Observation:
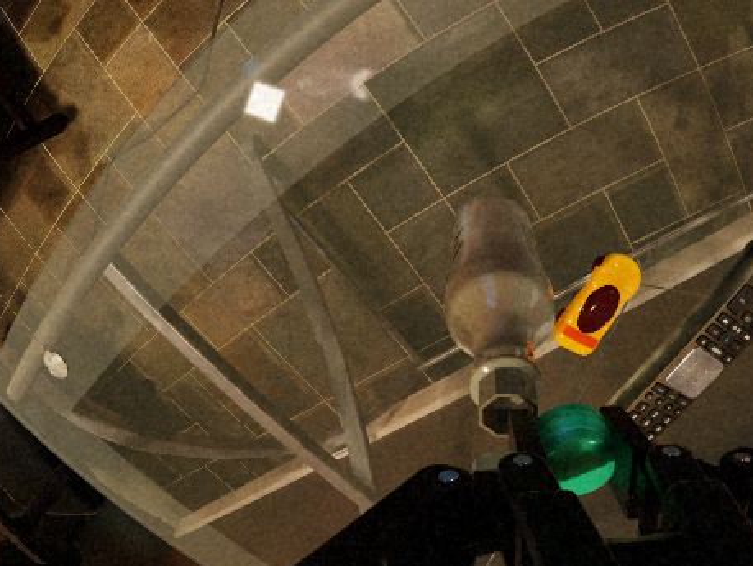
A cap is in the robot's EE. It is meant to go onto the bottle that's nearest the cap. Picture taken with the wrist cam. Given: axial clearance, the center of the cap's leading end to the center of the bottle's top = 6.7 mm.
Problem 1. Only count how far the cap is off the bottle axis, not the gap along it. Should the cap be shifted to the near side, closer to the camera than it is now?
Yes
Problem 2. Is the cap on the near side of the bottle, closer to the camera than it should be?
No
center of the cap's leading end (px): (567, 432)
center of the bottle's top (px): (508, 416)
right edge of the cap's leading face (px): (606, 426)
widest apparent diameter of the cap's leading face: 80 px
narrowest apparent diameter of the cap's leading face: 57 px
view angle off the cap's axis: 44.8°
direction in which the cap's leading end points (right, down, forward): [0.01, -0.59, 0.81]
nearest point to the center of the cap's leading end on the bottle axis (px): (509, 430)
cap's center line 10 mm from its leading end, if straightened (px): (571, 455)
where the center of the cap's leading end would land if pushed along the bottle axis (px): (565, 418)
